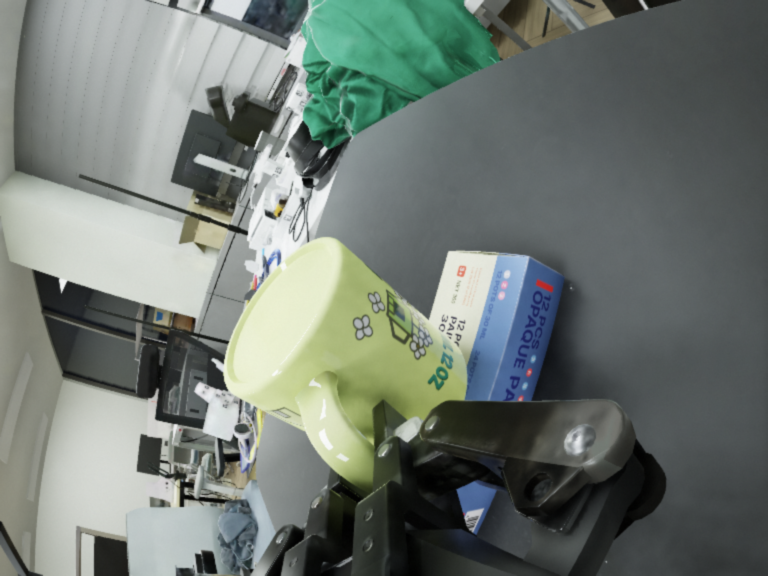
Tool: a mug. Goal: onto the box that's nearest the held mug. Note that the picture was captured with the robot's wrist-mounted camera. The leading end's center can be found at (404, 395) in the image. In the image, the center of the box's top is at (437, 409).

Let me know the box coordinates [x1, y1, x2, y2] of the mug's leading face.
[351, 333, 468, 465]
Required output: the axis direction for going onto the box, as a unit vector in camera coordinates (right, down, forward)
[0.83, 0.26, 0.50]
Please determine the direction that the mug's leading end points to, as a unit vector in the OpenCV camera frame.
[0.64, 0.56, 0.52]
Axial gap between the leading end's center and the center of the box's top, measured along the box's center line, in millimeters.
25 mm
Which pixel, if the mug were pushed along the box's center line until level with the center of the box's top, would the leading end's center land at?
(435, 399)
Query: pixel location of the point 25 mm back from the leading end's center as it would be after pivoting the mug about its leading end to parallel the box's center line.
(368, 391)
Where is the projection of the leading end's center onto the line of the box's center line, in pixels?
(406, 407)
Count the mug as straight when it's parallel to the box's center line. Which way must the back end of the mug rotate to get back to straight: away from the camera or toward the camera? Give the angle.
Away from the camera, 11.1°
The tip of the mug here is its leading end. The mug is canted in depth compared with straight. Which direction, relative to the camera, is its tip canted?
Away from the camera
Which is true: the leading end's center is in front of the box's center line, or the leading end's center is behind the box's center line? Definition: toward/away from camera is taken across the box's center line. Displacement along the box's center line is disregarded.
Behind
